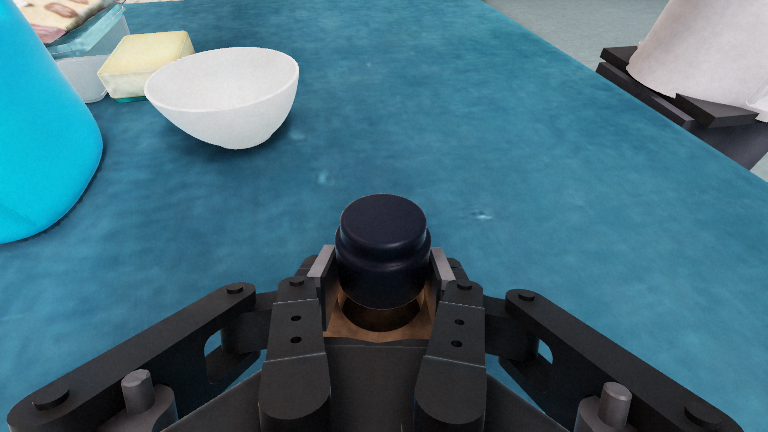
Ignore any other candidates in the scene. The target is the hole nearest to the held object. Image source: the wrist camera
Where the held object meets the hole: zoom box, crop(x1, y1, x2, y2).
crop(300, 170, 470, 340)
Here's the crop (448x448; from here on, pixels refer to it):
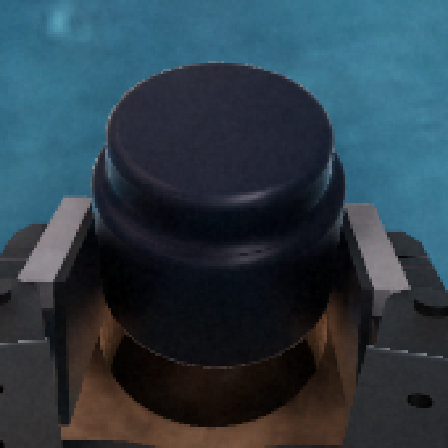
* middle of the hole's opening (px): (213, 319)
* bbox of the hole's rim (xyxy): [99, 228, 326, 427]
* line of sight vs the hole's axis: 32°
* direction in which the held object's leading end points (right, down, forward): [-0.02, 0.79, 0.62]
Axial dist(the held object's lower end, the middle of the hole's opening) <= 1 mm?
no
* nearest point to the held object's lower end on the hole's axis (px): (212, 289)
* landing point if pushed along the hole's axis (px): (217, 307)
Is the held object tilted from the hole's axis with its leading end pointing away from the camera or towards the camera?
towards
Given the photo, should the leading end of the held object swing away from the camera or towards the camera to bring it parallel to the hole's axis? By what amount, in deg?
away, 8°
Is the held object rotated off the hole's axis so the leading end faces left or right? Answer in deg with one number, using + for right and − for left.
-1
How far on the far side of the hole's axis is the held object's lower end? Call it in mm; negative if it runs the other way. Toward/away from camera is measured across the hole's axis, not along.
+2.4
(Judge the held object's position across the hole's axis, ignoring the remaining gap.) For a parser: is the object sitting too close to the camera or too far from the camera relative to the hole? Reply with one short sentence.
It is too far from the camera.
